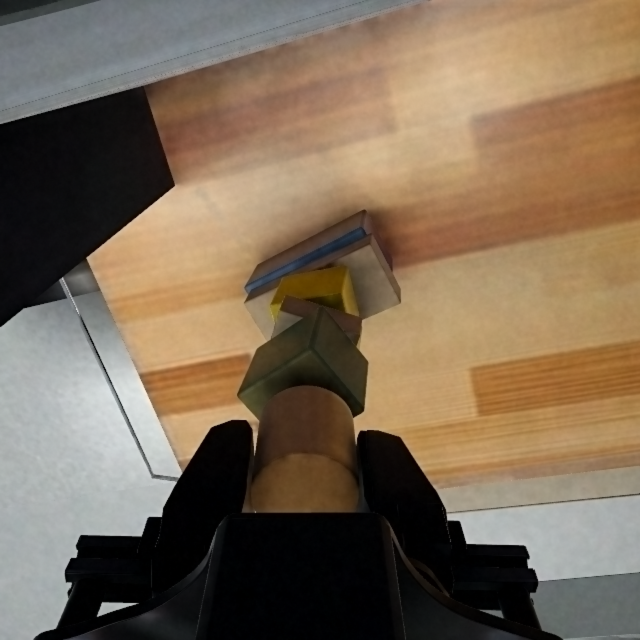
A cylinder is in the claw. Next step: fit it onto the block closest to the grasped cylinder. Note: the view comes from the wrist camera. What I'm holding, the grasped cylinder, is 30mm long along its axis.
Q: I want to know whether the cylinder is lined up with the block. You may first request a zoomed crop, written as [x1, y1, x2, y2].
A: [200, 270, 430, 500]
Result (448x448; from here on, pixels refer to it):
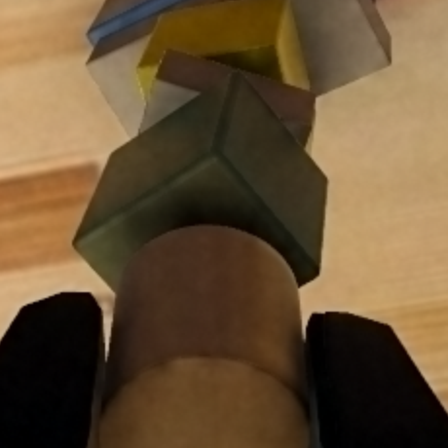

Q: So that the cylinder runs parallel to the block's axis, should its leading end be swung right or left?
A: right

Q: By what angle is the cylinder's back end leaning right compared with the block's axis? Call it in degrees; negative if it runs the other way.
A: 7

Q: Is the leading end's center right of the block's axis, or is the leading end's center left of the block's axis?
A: right

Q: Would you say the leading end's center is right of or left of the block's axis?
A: right

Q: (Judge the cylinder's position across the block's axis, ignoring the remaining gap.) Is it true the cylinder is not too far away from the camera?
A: No

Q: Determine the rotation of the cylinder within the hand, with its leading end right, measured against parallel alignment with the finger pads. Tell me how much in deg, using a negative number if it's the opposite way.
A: 0
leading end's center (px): (207, 301)
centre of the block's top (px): (194, 261)
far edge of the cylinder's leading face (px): (190, 372)
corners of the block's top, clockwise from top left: (66, 245), (216, 150), (323, 277), (174, 363)
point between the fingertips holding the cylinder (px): (206, 359)
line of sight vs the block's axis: 35°
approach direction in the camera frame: [0.11, -0.43, 0.89]
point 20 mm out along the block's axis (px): (174, 339)
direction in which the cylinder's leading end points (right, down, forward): [-0.01, -0.45, 0.89]
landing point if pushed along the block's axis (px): (213, 274)
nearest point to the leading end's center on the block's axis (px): (187, 287)
